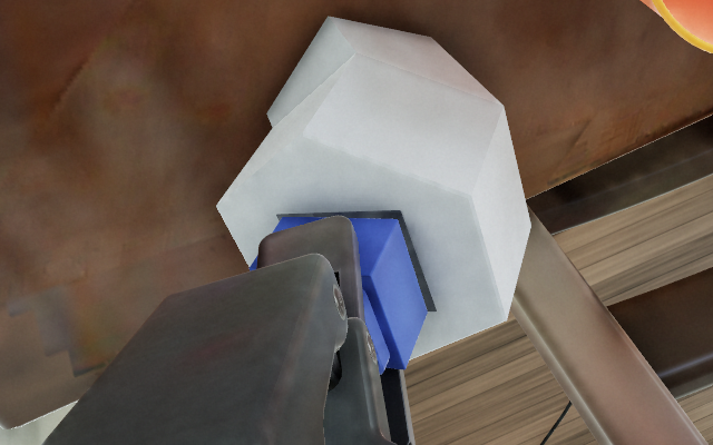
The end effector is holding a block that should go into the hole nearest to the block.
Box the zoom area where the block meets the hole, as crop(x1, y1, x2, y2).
crop(140, 105, 480, 445)
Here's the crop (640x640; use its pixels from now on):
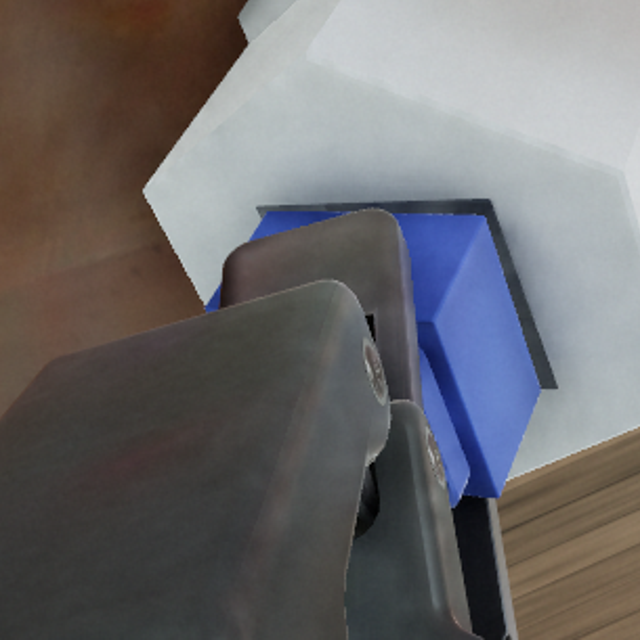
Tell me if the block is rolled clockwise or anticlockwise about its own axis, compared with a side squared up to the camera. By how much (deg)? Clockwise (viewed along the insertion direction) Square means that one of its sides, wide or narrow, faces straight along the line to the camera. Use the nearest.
anticlockwise, 36°
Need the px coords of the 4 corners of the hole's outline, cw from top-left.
(254,206), (490,198), (559,389), (340,382)
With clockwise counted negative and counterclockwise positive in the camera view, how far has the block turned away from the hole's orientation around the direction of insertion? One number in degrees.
-2°
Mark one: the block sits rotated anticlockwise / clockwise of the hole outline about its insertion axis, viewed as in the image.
clockwise
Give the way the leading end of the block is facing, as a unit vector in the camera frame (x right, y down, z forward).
[0.36, -0.65, 0.67]
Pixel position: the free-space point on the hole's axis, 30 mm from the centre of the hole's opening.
(326,468)
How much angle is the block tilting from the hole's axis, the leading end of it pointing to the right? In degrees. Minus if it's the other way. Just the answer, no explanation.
1
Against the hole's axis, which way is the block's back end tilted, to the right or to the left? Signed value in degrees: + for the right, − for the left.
-1
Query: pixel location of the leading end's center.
(406,300)
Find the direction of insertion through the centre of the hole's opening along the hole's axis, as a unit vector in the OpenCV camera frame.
[0.33, -0.65, 0.68]
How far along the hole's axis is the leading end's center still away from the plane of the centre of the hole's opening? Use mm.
1.9 mm
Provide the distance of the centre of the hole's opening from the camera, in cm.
18.8 cm
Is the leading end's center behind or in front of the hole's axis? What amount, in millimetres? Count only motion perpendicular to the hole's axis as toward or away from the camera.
in front, 1.7 mm
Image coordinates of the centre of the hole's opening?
(408,298)
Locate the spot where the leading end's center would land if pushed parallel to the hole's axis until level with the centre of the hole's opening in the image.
(411,291)
